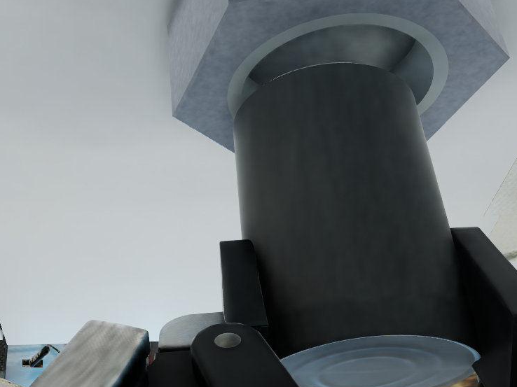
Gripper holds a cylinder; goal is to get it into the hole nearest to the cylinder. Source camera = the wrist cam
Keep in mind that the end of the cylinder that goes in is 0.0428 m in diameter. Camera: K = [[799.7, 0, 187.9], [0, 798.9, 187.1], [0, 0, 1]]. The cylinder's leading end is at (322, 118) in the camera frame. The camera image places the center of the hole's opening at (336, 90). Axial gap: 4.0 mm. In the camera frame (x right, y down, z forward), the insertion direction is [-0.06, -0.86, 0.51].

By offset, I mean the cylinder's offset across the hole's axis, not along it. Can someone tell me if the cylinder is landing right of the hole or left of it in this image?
It's landing left of it.

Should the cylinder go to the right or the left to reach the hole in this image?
The right

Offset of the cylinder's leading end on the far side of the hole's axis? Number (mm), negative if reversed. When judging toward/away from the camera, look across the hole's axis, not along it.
+4.6

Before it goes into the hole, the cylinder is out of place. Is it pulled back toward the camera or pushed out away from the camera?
Pushed out

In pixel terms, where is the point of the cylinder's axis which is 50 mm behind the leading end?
(357, 317)

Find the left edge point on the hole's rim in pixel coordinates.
(242, 108)

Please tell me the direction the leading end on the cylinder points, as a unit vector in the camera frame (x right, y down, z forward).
[-0.05, -0.85, 0.52]

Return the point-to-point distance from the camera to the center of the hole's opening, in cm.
19.0 cm

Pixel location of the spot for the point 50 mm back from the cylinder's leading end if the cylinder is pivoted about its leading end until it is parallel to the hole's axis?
(357, 318)

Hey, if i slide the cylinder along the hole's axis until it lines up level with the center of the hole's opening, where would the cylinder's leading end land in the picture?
(320, 104)
